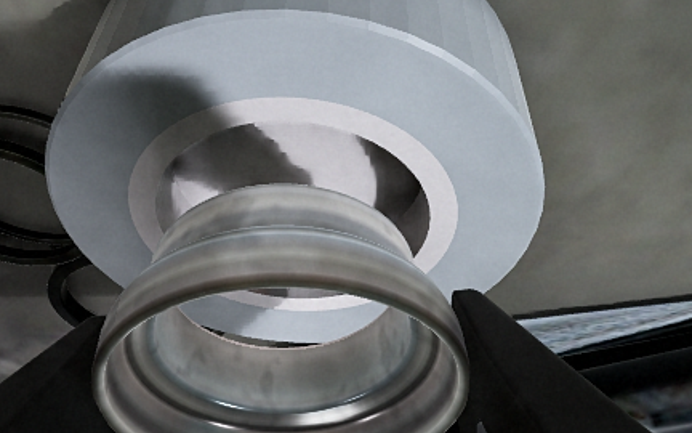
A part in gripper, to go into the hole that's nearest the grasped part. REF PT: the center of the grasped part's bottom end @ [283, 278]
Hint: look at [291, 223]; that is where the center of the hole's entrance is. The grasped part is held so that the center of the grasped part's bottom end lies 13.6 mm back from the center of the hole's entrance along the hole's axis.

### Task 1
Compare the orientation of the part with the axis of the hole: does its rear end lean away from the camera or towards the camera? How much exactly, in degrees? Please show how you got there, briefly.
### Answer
Leading end at [283, 278]
10 mm back along its center line: [282, 343]
If it were straight, that would be at [276, 347]
The difference has a component of 4.1 px towards the camera
At about 4.15 px/mm, that's 4.1 / 4.15 = 1.0 mm
Its rear end leans asin(1.0 / 10) = 6° that way, so its leading end points away from the camera
Final answer: 6° towards
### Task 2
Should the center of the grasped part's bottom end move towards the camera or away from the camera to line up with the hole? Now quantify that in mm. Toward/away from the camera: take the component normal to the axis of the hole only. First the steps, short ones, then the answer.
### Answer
Leading end at [283, 278], hole at [291, 223]
Gap along the axis ≈ 13.6 mm
Pushed straight in, it lands at [290, 199]
Its miss has a component of 23.3 px towards the camera
Scale that way ≈ 4.4 px/mm
Offset = 23.3 / 4.4 = 5.3 mm
Final answer: 5.3 mm away
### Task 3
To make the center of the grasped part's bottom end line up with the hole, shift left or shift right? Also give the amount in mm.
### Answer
0.5 mm right
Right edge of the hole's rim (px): [427, 235]
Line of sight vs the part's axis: 50°
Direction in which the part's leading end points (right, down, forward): [-0.02, -0.67, 0.74]
